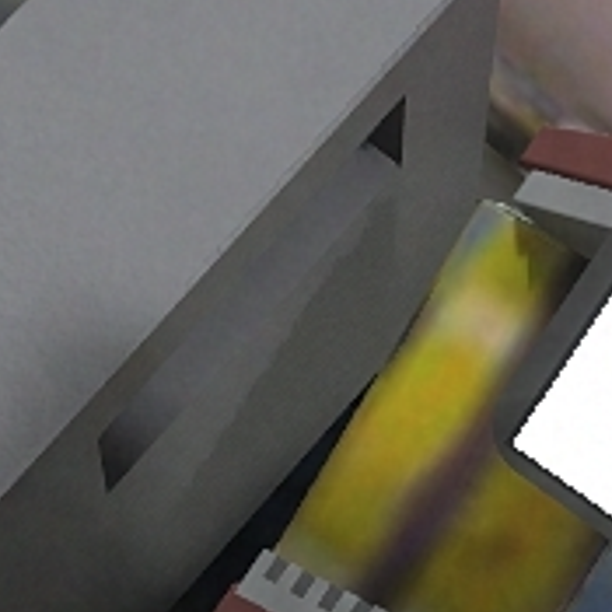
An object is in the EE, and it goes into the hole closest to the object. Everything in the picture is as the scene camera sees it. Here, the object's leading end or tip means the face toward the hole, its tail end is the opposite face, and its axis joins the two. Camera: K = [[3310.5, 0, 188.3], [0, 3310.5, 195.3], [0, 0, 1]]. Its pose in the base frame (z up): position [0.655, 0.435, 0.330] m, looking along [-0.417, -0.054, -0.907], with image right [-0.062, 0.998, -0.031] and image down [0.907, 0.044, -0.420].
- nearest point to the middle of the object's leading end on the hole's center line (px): (378, 387)
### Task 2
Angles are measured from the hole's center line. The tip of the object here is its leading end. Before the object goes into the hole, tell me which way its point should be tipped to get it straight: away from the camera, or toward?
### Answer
Away
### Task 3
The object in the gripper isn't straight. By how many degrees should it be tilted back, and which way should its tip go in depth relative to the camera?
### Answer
4°, tip away from the camera
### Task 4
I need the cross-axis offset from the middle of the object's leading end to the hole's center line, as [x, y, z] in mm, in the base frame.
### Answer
[0.3, -0.3, 0.0]
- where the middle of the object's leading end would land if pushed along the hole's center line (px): (259, 291)
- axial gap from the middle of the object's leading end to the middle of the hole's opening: 12.8 mm
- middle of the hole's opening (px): (256, 294)
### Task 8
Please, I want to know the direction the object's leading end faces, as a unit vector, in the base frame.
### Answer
[-0.50, -0.87, 0.04]
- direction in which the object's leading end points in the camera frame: [-0.84, -0.51, 0.22]
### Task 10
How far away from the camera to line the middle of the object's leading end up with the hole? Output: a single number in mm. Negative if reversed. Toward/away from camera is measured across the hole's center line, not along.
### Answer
-0.1
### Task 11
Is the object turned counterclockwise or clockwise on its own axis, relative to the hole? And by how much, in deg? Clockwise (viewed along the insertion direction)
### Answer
counterclockwise, 24°
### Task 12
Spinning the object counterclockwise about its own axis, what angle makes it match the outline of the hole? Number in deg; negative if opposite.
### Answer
-24
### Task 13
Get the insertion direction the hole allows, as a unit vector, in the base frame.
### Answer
[-0.60, -0.80, 0.00]
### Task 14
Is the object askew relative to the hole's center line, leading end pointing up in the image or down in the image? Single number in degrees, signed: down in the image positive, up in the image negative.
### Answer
6
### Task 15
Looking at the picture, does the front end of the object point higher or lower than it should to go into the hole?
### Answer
lower
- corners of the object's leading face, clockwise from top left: (482, 195), (499, 201), (284, 563), (259, 571)
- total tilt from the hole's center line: 7°
